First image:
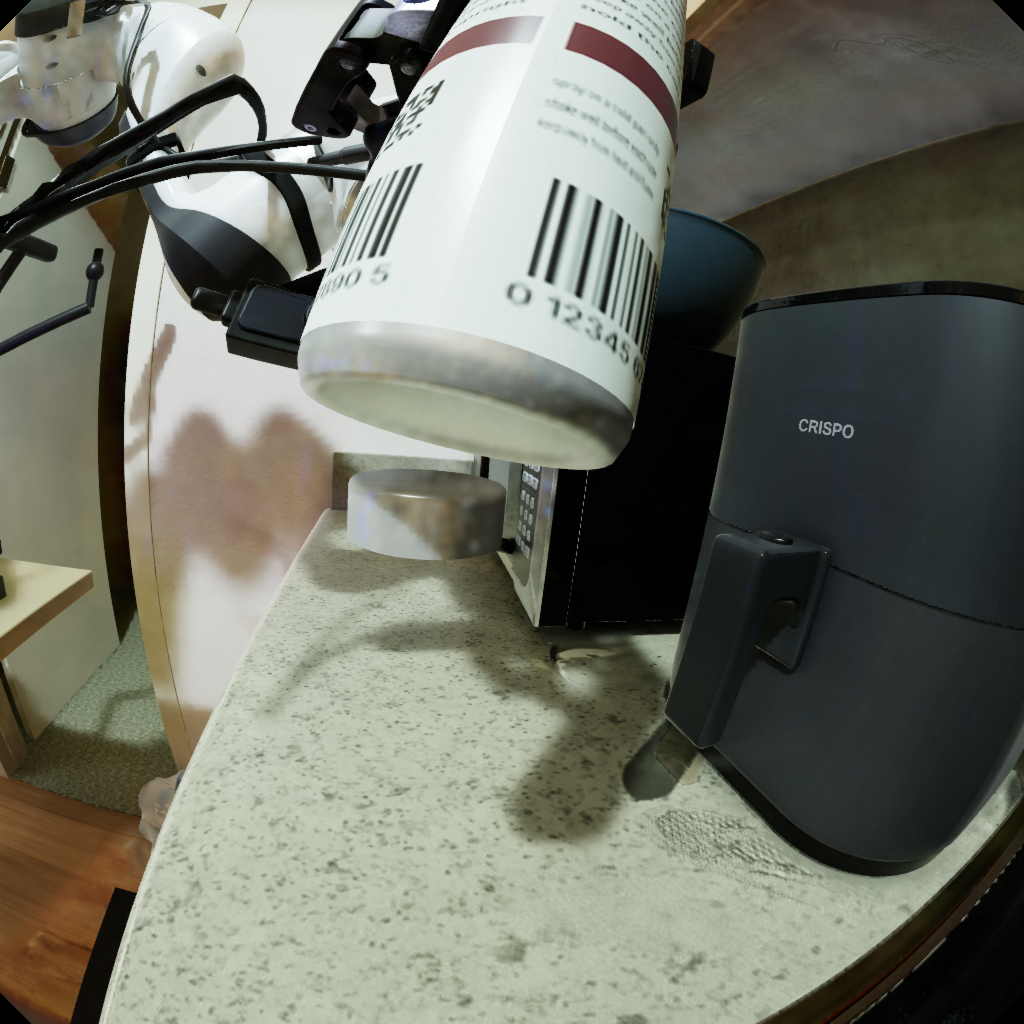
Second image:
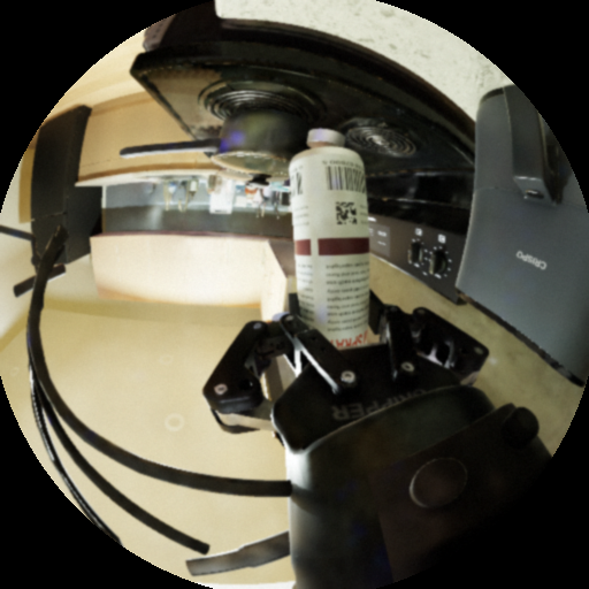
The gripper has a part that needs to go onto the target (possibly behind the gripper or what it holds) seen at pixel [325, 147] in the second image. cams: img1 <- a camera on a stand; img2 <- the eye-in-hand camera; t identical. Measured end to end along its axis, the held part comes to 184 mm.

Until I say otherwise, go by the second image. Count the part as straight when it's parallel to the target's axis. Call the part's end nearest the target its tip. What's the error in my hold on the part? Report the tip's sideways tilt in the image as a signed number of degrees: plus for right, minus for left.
-13°

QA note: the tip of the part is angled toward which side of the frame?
Left

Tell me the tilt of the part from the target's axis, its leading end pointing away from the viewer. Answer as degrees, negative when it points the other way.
8

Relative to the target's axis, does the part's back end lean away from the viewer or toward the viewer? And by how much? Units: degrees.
toward, 8°

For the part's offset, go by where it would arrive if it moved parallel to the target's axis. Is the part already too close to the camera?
No

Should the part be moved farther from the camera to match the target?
No
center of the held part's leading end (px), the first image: [455, 430]
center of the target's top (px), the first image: [428, 479]
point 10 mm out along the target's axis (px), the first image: [433, 418]
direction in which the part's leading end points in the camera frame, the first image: [-0.23, 0.97, -0.03]
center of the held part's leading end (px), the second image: [325, 159]
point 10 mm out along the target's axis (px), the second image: [322, 159]
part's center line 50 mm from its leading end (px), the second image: [331, 226]
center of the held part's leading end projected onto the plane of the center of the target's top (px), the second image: [327, 149]
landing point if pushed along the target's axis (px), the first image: [450, 484]

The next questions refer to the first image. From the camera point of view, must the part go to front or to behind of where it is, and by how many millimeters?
To behind, 3.5 mm
